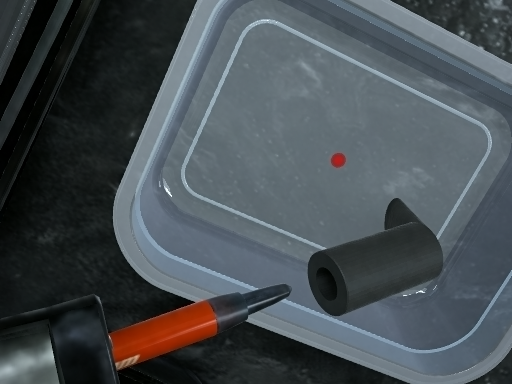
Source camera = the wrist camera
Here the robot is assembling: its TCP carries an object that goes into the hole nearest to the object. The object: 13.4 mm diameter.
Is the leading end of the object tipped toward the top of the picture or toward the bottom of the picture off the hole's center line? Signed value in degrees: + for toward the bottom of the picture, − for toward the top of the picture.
-1
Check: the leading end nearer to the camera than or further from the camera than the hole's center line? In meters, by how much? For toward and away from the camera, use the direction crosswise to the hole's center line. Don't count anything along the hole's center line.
0.0035 m nearer
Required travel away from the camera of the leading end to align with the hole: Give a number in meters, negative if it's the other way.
+0.0035
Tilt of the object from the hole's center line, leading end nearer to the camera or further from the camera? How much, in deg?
1° further
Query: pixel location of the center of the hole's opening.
(326, 284)
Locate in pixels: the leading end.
(290, 288)
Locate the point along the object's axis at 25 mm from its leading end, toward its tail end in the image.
(235, 308)
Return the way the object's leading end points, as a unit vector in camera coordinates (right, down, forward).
[0.85, -0.22, 0.48]
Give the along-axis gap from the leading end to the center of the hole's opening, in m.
0.0183
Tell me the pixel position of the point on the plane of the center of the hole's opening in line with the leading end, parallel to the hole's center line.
(328, 275)
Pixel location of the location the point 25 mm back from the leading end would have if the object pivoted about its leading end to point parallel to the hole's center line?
(235, 307)
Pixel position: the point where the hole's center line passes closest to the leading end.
(289, 297)
